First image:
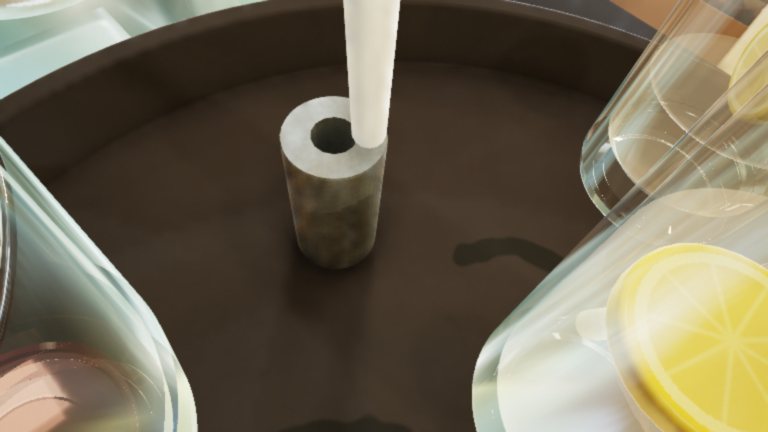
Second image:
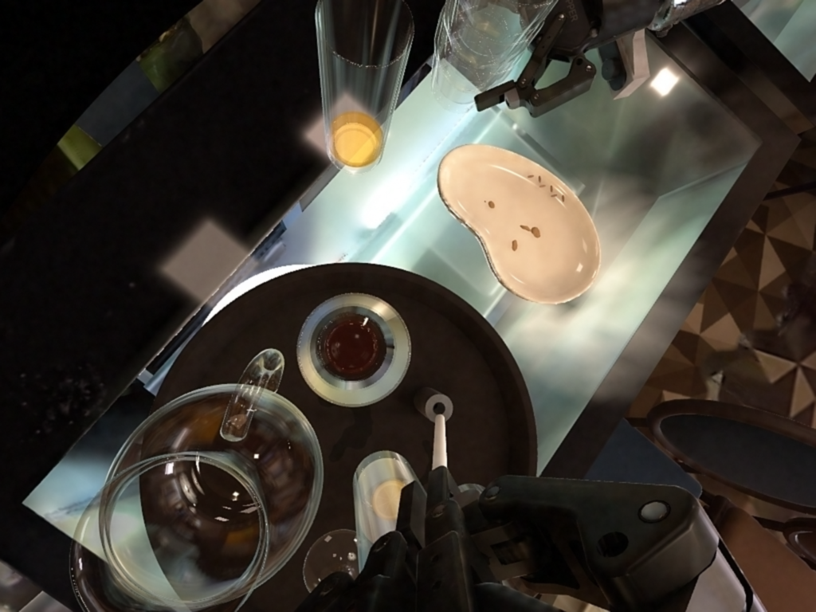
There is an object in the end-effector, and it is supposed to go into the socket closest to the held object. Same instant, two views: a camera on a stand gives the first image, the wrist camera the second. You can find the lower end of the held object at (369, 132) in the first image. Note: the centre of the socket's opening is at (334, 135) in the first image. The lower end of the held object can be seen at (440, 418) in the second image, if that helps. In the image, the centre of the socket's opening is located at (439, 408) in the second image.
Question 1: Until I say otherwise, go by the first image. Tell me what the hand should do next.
Swing the object's rear end 2° right and 15° away from the camera, pivoting on its leading end. Move the object 8.0 mm left and 1.5 mm away from the camera. Then push it straight in.
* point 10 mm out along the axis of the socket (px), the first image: (333, 104)
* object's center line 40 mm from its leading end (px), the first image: (371, 11)
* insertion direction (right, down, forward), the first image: [-0.08, 0.51, 0.86]
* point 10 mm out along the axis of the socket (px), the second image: (442, 410)
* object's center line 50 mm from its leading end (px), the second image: (439, 432)
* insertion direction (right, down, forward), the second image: [-0.19, 0.08, 0.98]
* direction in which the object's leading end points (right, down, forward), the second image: [0.08, 0.08, 0.99]
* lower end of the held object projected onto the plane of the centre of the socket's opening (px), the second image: (439, 418)
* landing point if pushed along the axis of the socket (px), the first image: (368, 141)
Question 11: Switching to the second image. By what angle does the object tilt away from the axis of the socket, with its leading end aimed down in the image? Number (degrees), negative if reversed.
0
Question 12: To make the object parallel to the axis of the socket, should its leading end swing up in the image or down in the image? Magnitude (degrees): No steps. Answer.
0°
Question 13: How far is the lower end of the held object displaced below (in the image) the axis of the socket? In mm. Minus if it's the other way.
8.2
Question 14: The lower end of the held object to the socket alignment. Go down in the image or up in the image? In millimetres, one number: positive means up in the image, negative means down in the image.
8.2
